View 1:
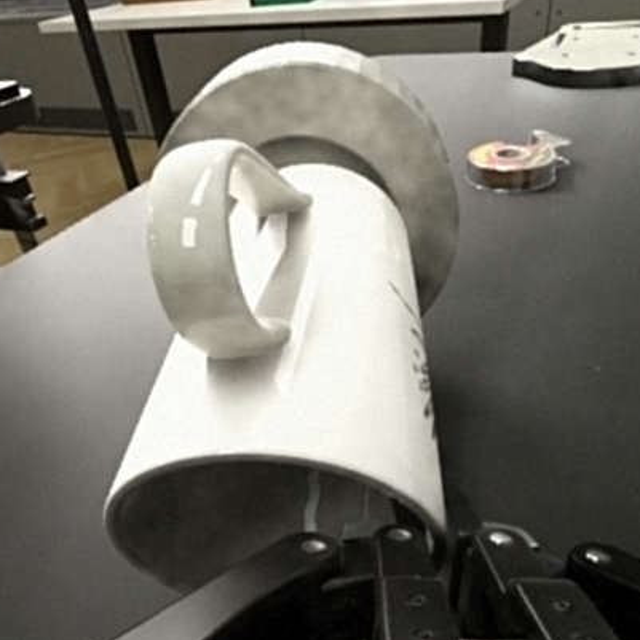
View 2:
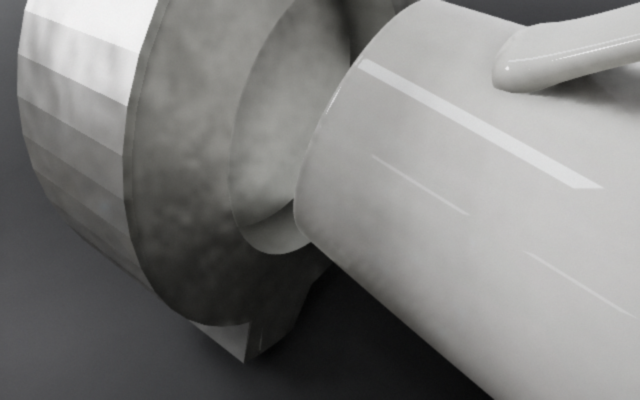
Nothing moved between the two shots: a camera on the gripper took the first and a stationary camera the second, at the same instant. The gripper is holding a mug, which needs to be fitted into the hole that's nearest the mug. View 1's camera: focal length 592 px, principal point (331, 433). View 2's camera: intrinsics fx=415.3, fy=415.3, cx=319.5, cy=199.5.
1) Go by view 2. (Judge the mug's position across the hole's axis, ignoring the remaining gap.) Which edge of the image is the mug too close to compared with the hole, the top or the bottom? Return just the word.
top
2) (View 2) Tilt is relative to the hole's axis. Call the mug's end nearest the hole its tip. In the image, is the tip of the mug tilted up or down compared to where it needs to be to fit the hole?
up
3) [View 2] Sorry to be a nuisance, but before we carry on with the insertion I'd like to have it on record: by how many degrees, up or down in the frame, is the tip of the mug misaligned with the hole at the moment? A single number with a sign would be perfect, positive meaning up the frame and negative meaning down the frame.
+9°
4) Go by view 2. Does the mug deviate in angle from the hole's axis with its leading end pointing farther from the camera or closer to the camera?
Closer
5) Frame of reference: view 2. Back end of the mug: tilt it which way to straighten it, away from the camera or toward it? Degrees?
Toward the camera, 5°
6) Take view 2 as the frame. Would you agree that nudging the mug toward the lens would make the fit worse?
No
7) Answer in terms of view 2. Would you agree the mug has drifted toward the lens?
No
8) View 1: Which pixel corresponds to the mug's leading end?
(317, 249)
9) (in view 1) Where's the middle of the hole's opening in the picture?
(303, 239)
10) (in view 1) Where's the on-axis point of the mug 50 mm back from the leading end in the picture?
(304, 340)
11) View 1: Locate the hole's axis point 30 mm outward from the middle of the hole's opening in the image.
(295, 274)
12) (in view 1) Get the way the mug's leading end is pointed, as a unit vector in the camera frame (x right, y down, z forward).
[0.07, -0.79, 0.61]
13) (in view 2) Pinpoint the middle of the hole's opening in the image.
(330, 128)
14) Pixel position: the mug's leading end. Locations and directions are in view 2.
(373, 129)
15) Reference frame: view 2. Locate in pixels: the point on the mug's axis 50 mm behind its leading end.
(550, 231)
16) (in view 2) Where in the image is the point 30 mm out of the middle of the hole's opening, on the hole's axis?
(431, 166)
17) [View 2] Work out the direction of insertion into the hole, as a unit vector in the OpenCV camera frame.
[-0.81, -0.39, 0.45]
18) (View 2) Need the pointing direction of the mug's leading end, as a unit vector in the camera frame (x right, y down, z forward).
[-0.78, -0.53, 0.33]
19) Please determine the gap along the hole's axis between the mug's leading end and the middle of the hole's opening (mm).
10.0 mm
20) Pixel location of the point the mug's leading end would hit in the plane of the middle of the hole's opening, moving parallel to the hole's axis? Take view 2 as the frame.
(343, 118)
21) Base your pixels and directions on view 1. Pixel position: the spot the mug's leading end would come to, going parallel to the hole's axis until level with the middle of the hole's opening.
(319, 238)
